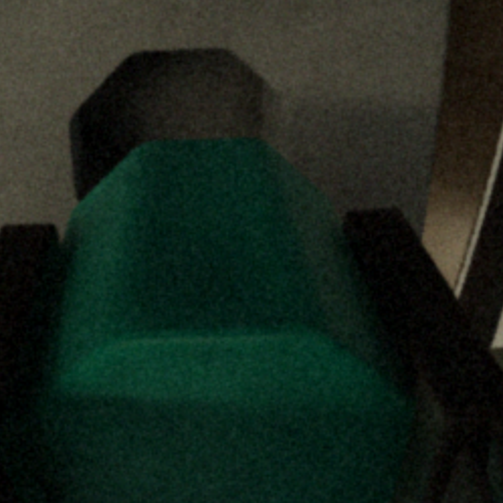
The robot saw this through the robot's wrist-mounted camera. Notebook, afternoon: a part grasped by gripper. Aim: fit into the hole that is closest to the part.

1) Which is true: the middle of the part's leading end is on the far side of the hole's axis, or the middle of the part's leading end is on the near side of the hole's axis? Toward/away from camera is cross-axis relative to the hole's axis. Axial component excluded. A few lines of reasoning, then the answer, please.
Leading end at [203, 255], hole at [181, 154]
Gap along the axis ≈ 28.7 mm
Pushed straight in, it lands at [183, 169]
Its miss has a component of 15.4 px to the far side
Scale that way ≈ 4.91 px/mm
Offset = 15.4 / 4.91 = 3.1 mm
Final answer: Far side
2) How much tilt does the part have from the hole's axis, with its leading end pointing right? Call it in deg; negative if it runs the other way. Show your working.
Leading end at [203, 255]
30 mm back along its center line: [213, 404]
If it were straight, that would be at [238, 405]
The difference has a component of 24.1 px left
At about 9.41 px/mm, that's 24.1 / 9.41 = 2.6 mm
Its back end leans asin(2.6 / 30) = 5° that way, so its leading end points right
Final answer: 5
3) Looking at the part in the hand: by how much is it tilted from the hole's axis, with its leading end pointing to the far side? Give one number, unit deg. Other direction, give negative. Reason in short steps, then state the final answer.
Leading end at [203, 255]
30 mm back along its center line: [213, 404]
If it were straight, that would be at [238, 405]
The difference has a component of 5.8 px to the near side
At about 6.15 px/mm, that's 5.8 / 6.15 = 0.9 mm
Its back end leans asin(0.9 / 30) = 2° that way, so its leading end points to the far side
Final answer: 2
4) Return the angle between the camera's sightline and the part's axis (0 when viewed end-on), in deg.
33°
